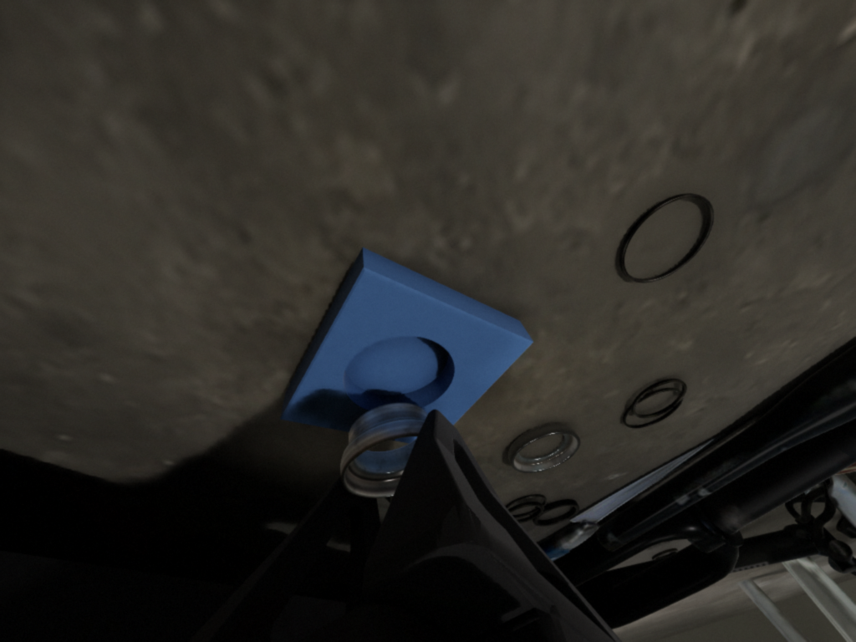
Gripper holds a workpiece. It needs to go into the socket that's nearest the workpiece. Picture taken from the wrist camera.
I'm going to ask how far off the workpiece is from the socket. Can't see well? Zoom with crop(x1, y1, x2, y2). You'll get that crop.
crop(280, 330, 490, 540)
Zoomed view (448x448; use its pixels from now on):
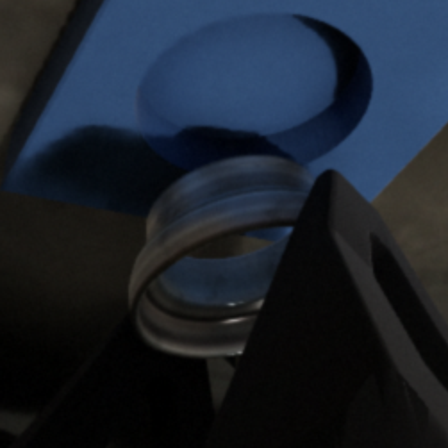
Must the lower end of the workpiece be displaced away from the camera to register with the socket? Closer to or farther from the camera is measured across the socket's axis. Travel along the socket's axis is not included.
No
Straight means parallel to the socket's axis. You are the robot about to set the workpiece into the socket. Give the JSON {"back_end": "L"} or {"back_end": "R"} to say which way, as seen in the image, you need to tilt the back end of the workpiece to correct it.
{"back_end": "L"}
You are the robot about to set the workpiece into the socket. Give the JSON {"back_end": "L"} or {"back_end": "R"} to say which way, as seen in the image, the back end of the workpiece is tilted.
{"back_end": "R"}
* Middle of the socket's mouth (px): [257, 103]
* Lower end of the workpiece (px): [235, 211]
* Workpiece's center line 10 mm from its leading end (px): [244, 257]
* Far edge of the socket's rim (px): [264, 176]
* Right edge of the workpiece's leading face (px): [319, 191]
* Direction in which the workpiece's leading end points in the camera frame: [-0.26, -0.59, 0.76]
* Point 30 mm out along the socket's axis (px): [279, 247]
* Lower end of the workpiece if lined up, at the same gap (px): [262, 140]
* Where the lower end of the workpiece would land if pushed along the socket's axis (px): [231, 173]
